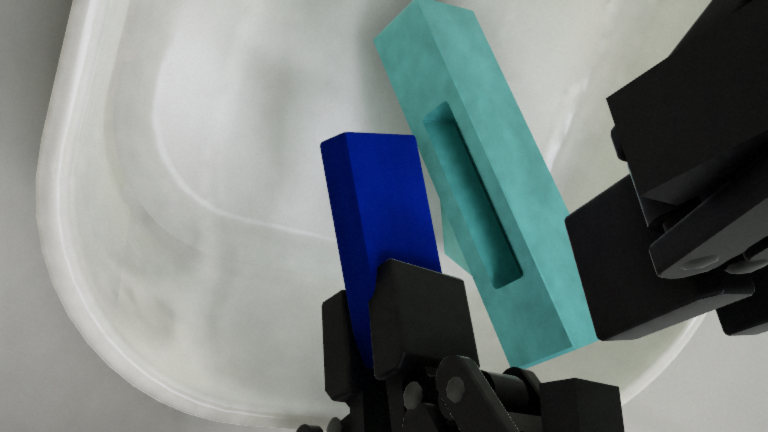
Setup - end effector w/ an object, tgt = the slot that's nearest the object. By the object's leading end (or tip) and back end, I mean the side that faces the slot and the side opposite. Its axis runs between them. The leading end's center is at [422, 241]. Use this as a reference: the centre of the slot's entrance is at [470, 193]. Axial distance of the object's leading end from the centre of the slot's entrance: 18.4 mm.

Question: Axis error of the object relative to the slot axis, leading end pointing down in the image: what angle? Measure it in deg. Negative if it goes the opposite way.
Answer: 0

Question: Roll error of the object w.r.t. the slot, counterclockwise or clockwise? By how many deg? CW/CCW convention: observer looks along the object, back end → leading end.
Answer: 15° clockwise

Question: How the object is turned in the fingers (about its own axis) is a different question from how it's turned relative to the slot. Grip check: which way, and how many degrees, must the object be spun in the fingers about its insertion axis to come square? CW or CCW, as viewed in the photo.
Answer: CCW 16°

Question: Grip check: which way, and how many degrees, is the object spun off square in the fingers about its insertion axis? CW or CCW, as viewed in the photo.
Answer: CW 16°

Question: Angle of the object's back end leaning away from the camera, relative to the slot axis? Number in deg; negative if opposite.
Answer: 0

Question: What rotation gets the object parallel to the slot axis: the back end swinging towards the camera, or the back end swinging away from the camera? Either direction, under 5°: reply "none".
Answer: none

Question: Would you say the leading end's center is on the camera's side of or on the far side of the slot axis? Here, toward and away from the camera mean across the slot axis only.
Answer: camera's side

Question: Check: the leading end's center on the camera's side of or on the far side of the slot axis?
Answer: camera's side

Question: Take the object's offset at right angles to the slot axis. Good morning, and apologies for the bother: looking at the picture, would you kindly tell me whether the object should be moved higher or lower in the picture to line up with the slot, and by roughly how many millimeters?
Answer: Higher, by 9.2 mm

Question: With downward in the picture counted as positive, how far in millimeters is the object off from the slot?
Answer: +9.2 mm
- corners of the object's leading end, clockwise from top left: [389, 144], [417, 133], [458, 346], [428, 349]
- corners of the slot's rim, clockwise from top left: [421, 119], [446, 99], [524, 275], [494, 290]
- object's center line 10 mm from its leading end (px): [388, 246]
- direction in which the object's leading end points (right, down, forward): [0.69, -0.06, 0.72]
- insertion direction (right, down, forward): [0.70, -0.06, 0.71]
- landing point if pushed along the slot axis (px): [477, 234]
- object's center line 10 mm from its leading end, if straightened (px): [388, 246]
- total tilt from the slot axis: 0°
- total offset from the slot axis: 9.3 mm
